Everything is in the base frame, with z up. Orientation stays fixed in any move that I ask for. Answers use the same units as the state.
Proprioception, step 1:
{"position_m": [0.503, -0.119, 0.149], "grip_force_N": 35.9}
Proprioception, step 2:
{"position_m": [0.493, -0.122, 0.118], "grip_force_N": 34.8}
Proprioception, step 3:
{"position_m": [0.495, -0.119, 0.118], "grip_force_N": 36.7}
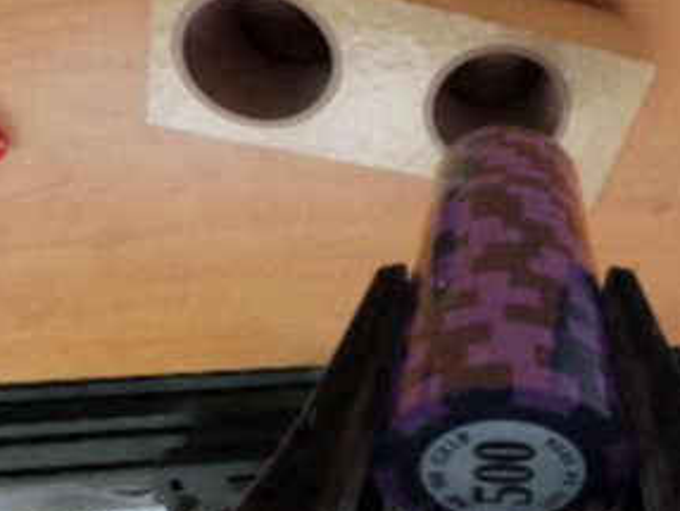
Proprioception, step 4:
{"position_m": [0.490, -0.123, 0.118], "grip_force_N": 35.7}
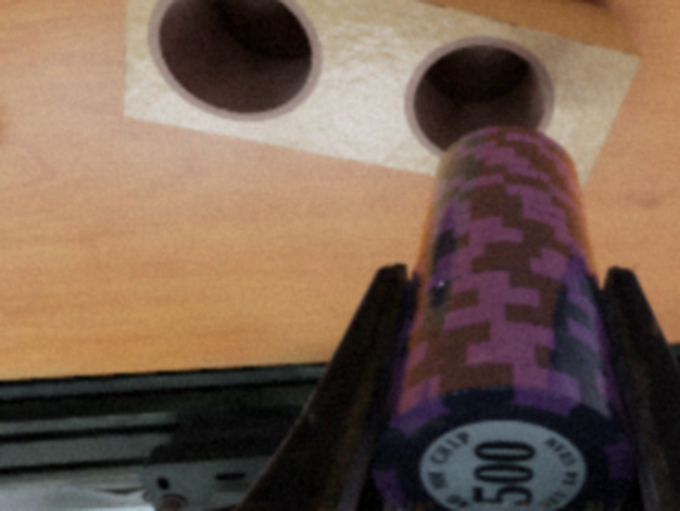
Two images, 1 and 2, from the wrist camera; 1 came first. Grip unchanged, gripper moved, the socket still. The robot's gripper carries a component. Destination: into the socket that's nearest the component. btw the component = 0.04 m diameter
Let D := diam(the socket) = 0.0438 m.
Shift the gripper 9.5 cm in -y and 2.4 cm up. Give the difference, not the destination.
[0.000, -0.095, 0.024]
